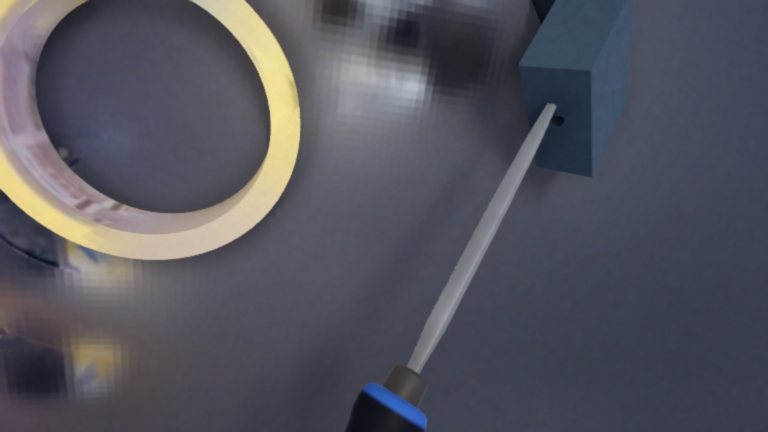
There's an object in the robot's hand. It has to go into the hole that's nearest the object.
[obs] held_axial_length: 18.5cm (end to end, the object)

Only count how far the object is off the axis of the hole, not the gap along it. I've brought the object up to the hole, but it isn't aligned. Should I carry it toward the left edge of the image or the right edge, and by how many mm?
The right edge, 4.0 mm
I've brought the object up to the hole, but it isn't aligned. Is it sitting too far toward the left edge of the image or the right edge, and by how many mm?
The left edge, 4.0 mm
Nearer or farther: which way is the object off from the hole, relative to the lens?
Nearer
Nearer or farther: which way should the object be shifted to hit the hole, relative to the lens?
Farther
